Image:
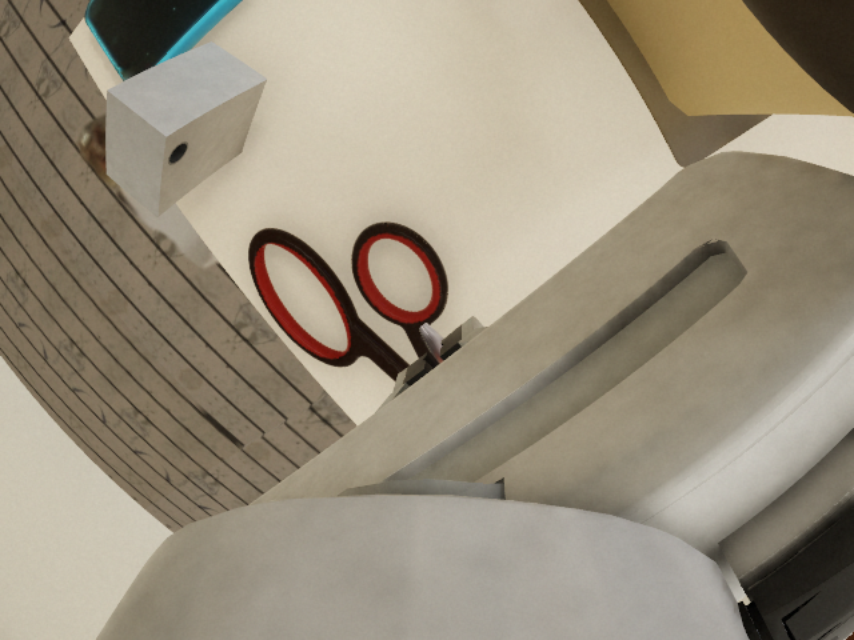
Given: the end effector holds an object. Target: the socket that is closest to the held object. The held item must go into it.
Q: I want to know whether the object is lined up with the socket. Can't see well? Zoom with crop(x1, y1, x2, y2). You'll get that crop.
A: crop(110, 0, 520, 410)
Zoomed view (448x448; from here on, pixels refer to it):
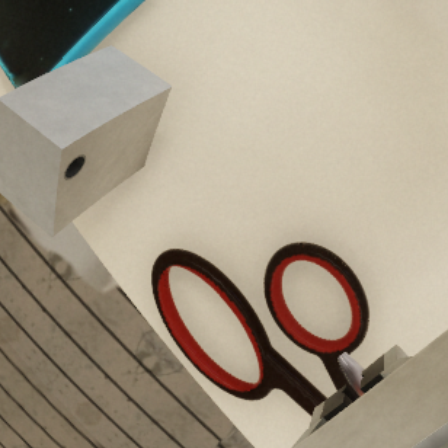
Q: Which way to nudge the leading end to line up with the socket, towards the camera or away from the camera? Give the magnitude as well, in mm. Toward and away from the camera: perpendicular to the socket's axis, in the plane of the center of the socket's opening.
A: Away, 2.6 mm
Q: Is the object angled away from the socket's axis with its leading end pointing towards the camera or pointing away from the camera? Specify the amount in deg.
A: Away, 14°
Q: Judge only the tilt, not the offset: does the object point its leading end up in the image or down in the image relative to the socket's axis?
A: Up
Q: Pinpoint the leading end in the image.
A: (341, 355)
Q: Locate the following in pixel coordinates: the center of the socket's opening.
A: (75, 167)
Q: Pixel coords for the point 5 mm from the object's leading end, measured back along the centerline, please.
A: (350, 366)
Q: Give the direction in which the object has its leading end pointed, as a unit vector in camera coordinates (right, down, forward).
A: [-0.62, -0.78, 0.06]
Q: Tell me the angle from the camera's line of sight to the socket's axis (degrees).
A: 63°
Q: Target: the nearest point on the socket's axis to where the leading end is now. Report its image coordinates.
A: (331, 364)
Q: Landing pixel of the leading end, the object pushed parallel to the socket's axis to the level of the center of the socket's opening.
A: (80, 155)
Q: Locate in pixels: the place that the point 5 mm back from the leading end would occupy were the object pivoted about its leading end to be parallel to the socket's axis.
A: (352, 363)
